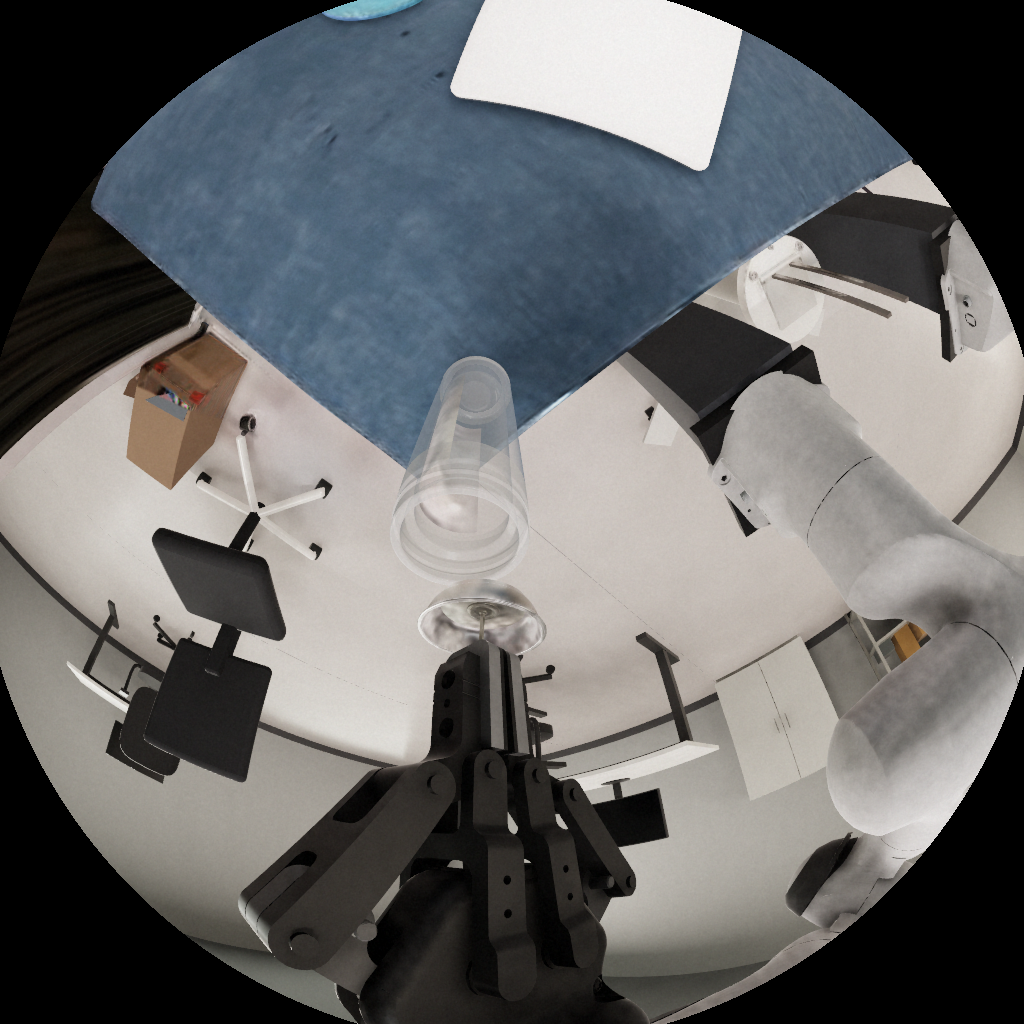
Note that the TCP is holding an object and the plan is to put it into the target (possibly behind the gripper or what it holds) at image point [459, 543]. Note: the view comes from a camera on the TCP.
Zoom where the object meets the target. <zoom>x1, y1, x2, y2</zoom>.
<zoom>310, 410, 590, 690</zoom>
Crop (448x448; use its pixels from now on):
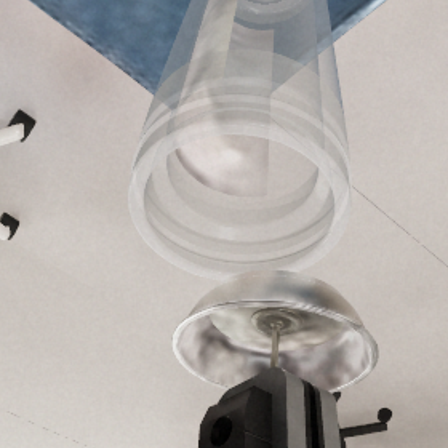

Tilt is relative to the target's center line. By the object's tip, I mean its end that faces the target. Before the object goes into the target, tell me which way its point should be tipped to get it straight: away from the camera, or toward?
Away

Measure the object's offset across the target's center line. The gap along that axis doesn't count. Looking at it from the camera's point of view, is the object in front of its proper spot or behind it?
behind

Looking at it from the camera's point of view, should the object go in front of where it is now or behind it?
front

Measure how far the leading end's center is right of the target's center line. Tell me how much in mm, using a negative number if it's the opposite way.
+10.7

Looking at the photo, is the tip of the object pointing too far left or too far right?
It's pointing too far right.

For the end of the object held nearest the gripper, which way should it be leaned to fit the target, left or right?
right

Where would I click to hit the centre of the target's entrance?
(238, 213)

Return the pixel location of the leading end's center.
(278, 304)

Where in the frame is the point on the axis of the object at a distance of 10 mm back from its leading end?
(275, 340)

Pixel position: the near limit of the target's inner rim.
(238, 135)

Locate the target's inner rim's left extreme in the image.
(142, 209)

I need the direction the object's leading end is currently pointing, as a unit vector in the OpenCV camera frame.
[0.01, -0.69, 0.73]

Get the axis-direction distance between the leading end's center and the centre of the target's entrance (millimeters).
28.9

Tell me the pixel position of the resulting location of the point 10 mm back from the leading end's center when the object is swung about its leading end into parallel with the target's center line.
(278, 338)

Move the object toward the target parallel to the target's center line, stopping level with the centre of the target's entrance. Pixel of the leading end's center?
(277, 219)
